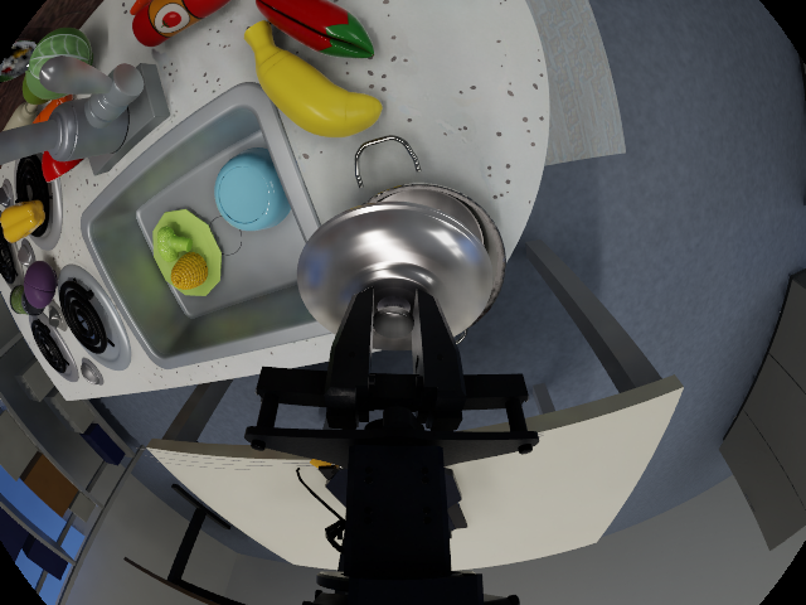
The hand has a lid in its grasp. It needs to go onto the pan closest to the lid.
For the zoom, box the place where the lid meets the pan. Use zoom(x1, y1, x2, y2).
zoom(290, 90, 650, 450)
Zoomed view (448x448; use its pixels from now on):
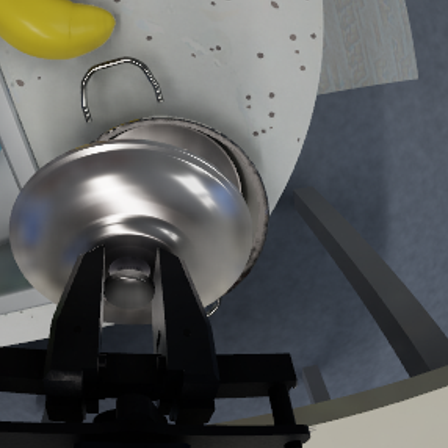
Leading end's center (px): (130, 248)
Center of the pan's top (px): (162, 226)
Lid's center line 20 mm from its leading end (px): (129, 285)
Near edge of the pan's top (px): (173, 116)
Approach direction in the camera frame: [0.05, -0.49, 0.87]
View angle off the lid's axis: 43°
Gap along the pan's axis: 23.0 mm
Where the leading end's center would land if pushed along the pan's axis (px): (134, 225)
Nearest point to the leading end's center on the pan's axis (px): (161, 249)
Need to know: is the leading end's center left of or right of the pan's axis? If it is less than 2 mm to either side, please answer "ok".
Left
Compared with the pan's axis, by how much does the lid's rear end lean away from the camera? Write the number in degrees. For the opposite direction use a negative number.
16
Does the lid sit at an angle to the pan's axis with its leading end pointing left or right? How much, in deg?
Left, 4°
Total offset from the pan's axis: 12.6 mm
